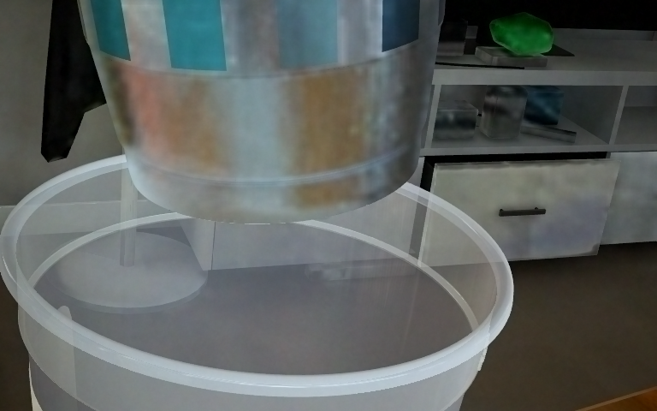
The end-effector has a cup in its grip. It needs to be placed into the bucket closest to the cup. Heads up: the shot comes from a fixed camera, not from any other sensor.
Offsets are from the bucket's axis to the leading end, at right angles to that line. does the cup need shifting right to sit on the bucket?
no
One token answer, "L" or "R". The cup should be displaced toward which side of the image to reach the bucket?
L
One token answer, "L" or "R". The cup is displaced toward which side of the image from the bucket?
R
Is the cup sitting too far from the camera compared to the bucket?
Yes
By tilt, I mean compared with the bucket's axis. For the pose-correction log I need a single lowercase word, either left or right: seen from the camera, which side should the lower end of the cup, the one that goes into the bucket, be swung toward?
left
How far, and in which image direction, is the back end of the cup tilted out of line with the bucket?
10° to the left
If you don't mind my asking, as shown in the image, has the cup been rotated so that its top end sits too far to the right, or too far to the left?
Its top end sits 10° too far to the left.
